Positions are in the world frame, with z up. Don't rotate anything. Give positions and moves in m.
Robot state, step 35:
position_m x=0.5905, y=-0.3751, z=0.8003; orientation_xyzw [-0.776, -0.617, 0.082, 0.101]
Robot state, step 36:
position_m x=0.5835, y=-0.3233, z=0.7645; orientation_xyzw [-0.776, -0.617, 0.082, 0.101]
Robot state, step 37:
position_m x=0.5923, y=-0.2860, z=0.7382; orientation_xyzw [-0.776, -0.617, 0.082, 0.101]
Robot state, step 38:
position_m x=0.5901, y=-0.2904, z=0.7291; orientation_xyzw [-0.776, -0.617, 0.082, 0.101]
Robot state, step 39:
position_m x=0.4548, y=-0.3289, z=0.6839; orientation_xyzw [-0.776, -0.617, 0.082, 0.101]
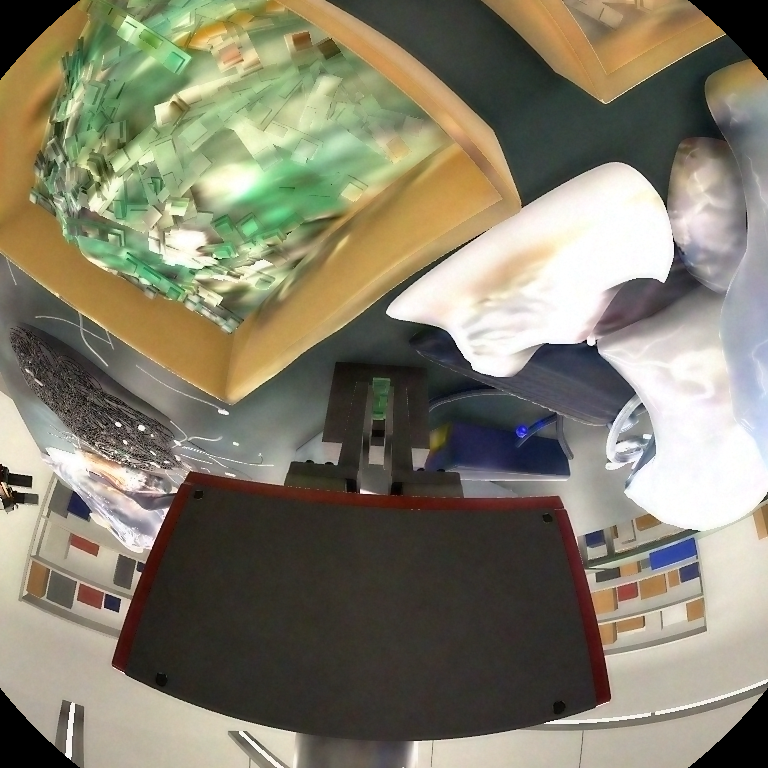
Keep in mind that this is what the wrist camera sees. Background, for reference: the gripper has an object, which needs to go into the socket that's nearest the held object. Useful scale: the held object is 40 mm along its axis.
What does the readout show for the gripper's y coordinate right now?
-0.3289 m

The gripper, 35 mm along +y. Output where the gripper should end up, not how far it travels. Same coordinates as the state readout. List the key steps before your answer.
Now at x=0.4548, y=-0.3289, z=0.6839
Move by x=0.0000, y=0.0350, z=0.0000
x: 0.4548 + 0.0000 = 0.4548
y: -0.3289 + 0.0350 = -0.2939
z: 0.6839 + 0.0000 = 0.6839
So: x=0.4548, y=-0.2939, z=0.6839
